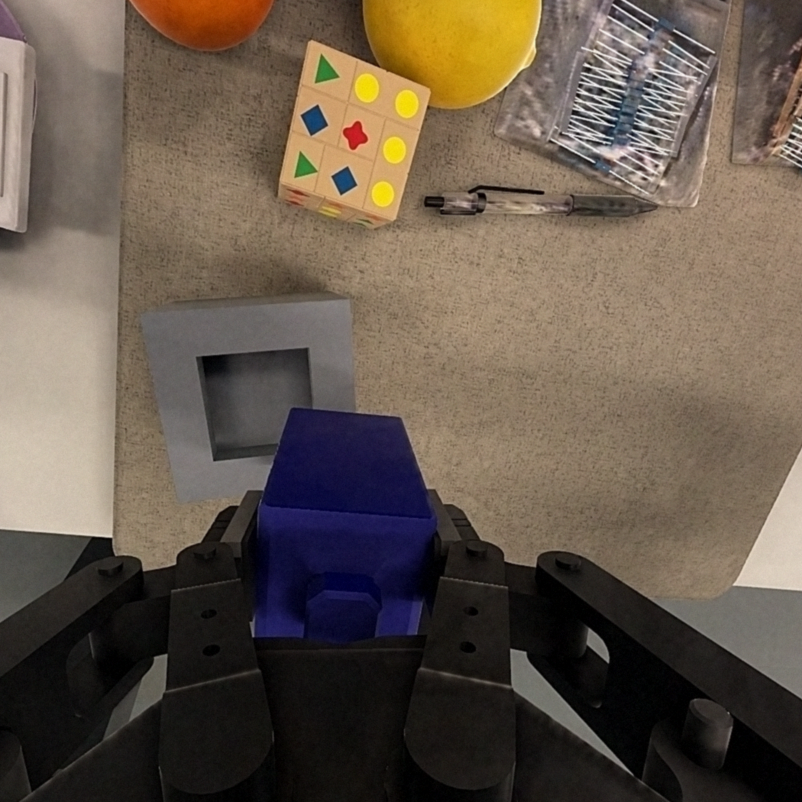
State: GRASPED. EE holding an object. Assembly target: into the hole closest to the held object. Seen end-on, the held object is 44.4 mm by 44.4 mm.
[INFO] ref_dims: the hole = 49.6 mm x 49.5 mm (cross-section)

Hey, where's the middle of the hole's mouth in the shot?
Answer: (260, 405)
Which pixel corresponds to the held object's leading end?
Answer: (341, 462)
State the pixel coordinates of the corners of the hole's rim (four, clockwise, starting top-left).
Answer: (195, 356), (309, 346), (318, 450), (213, 461)
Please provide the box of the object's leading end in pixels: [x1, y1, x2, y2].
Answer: [284, 406, 402, 513]
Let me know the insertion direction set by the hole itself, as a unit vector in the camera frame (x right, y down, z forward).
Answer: [-0.16, -0.33, 0.93]
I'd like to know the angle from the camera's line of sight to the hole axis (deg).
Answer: 16 degrees
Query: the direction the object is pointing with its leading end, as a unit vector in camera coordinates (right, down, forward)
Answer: [-0.02, -0.36, 0.93]
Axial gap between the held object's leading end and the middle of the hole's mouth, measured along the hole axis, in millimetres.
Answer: 34.7 mm
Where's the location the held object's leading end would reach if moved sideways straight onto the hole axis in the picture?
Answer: (258, 429)
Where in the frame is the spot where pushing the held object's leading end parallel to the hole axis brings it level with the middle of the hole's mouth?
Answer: (331, 435)
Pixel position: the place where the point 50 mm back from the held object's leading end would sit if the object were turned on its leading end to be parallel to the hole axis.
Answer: (363, 523)
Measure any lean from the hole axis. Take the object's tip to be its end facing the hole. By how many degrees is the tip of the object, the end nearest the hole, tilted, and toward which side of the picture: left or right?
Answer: 8° to the right
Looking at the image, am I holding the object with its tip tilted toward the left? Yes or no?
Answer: No
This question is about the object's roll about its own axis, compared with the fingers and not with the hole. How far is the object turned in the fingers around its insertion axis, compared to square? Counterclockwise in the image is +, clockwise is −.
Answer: -6°
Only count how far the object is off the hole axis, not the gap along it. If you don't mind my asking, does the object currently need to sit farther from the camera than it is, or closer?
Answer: closer
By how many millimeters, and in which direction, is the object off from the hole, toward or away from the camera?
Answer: 19.9 mm away from the camera
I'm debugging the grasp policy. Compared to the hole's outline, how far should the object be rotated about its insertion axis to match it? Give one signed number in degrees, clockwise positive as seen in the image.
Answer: -9°
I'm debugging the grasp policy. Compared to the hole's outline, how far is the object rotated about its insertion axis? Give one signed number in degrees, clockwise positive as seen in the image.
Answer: 9°
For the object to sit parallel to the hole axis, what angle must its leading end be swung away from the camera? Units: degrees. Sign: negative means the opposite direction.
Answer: 1
